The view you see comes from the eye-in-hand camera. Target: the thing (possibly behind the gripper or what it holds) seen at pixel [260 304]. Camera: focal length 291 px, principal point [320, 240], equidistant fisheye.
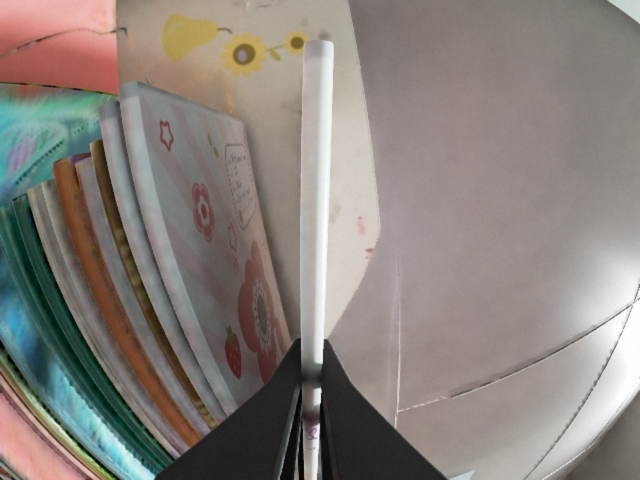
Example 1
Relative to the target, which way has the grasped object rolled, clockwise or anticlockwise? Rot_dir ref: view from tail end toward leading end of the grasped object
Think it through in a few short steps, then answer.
Across its leading end, its midline runs from [308, 408] to [313, 92]
Matched to the target, that would run from [308, 411] to [313, 93]
So it's rolled about 2° anticlockwise
=> Anticlockwise
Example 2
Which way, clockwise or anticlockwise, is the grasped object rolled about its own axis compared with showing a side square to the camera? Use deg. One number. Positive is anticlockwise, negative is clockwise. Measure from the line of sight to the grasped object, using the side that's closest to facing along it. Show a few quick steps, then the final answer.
Across its leading end, its midline runs from [308, 408] to [313, 92]
Square to the camera, that would run from [306, 462] to [314, 128]
So it's rolled about 32° anticlockwise
=> +32
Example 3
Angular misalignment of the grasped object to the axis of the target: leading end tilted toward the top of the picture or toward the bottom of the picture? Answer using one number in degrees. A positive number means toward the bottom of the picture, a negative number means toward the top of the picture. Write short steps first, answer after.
Leading end at [309, 295]
10 mm back along its center line: [327, 296]
If it were straight, that would be at [326, 292]
The difference has a component of 3.3 px toward the bottom of the picture
At about 1.76 px/mm, that's 3.3 / 1.76 = 1.9 mm
Its tail end leans asin(1.9 / 10) = 11° that way, so its leading end points toward the top of the picture
=> -11
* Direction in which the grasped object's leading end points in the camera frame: [-1.00, -0.03, -0.01]
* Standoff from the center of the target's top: 28.4 mm
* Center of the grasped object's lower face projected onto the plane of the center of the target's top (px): [260, 303]
